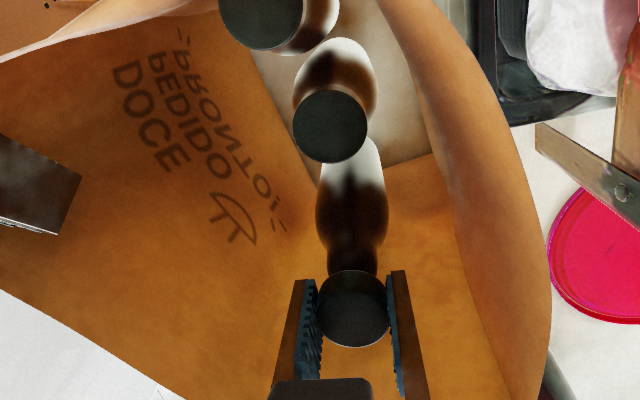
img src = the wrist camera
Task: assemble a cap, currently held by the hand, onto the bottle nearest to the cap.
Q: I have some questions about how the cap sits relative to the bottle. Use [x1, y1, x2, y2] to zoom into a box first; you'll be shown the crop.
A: [280, 210, 420, 350]
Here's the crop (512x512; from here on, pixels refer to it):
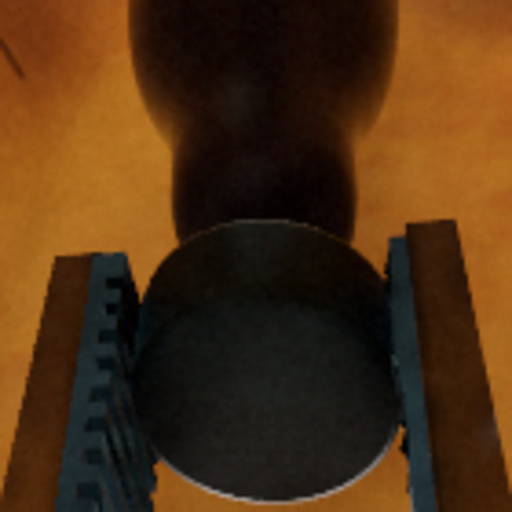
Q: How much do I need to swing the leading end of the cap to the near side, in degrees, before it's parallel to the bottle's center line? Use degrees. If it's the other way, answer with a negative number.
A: 0
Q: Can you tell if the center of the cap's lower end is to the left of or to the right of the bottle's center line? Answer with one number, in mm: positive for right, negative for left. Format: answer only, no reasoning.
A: 0.3
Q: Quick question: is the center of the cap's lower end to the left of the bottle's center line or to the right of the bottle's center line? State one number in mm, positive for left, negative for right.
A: -0.3
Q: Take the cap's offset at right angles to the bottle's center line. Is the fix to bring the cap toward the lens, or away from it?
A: Away from the lens, 4.5 mm.
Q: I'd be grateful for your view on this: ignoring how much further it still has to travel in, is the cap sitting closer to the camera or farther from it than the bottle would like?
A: closer
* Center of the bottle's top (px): (264, 242)
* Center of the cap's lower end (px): (267, 320)
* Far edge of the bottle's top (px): (265, 302)
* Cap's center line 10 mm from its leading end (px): (266, 377)
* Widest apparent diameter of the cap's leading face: 256 px
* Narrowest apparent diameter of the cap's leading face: 198 px
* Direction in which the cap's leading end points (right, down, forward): [0.10, -0.44, 0.89]
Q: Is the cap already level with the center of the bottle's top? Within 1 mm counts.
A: No
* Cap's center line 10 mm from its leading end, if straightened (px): (268, 378)
